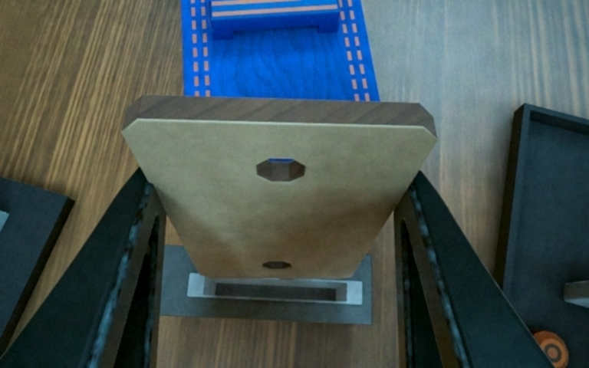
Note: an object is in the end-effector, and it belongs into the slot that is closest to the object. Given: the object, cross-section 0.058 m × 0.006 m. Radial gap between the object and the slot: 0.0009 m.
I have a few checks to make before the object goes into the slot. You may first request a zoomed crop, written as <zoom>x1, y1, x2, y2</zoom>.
<zoom>150, 48, 470, 368</zoom>
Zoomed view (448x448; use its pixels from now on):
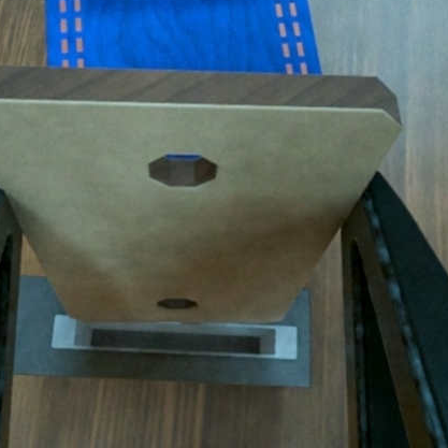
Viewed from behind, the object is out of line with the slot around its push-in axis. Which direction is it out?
Counterclockwise
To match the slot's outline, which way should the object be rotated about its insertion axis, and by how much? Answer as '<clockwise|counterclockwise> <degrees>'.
clockwise 2
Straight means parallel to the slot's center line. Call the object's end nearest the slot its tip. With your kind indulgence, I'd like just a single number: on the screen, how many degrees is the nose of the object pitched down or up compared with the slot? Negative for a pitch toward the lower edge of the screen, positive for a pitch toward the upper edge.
-10°
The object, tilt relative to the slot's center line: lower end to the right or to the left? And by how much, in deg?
0°
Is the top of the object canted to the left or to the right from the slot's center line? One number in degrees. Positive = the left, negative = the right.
0
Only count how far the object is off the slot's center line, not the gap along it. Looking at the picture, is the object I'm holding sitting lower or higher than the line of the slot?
higher
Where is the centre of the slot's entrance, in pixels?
(175, 337)
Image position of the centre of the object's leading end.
(176, 312)
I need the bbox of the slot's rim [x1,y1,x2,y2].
[73, 318, 275, 355]
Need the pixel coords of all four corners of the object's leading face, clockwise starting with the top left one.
(82, 300), (270, 303), (271, 324), (80, 322)
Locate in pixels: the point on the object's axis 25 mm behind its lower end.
(177, 283)
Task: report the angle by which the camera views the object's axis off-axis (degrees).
16°
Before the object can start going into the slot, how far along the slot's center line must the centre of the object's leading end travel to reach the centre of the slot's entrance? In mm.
Hard to tell when looking along the axis: probably 0 to 16 mm. A side view would help.
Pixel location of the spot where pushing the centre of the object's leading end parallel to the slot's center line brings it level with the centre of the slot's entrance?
(176, 317)
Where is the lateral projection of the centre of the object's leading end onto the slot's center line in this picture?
(175, 333)
